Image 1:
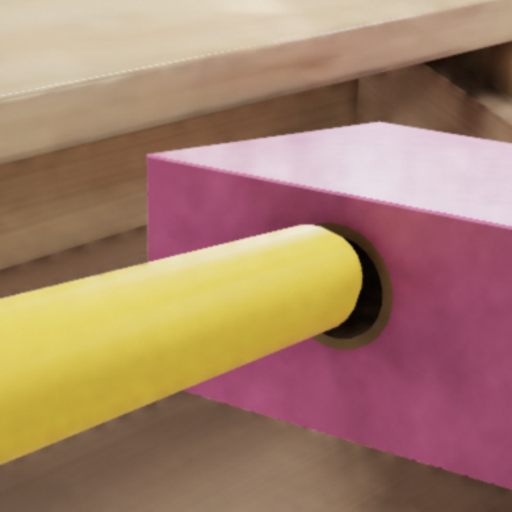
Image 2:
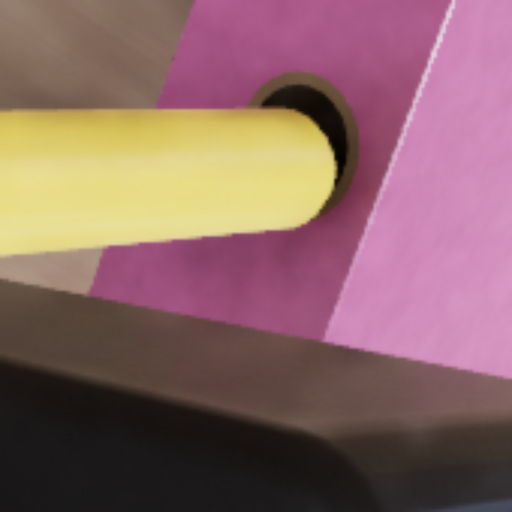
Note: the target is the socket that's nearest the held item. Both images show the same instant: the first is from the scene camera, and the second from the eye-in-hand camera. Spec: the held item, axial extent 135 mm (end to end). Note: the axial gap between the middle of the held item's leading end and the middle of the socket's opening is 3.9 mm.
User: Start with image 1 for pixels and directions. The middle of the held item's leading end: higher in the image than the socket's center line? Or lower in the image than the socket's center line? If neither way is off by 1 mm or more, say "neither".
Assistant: Higher
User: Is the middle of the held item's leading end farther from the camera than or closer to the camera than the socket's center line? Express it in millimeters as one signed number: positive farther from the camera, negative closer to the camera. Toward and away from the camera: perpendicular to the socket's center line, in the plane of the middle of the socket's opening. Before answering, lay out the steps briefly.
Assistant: Image 1: leading end at (327, 272), socket at (336, 287)
Image 2: leading end at (296, 168), socket at (297, 146)
Let g be the gap along the axis, d the offset away from image 1's camera, and s the offset downward in image 1
s ≈ -2.4 mm
In image 1 it looks 0.4 mm out along the axis: 0.64 g + 0.77 d + 0.01 s = 0.4
In image 2 it looks 2.7 mm across the axis (down is positive): -1.0 d + 0.01 s = 2.7
Solving: g = 3.9 mm, d = -2.7 mm
Final answer: -2.7
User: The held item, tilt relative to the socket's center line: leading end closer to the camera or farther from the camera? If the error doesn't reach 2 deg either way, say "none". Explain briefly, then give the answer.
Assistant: If it were straight, the held item would be seen about 40° from end-on
It's seen about 39° from end-on
Its tail end leans 40 - 39 = 1° closer to the camera, so its leading end points farther from the camera
Final answer: none
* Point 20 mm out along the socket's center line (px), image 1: (236, 324)
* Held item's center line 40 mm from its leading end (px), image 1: (79, 353)
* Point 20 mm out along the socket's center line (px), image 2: (204, 149)
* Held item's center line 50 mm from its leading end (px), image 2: (38, 185)
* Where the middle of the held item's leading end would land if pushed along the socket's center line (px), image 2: (313, 167)
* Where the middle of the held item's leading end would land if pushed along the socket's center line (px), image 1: (344, 266)
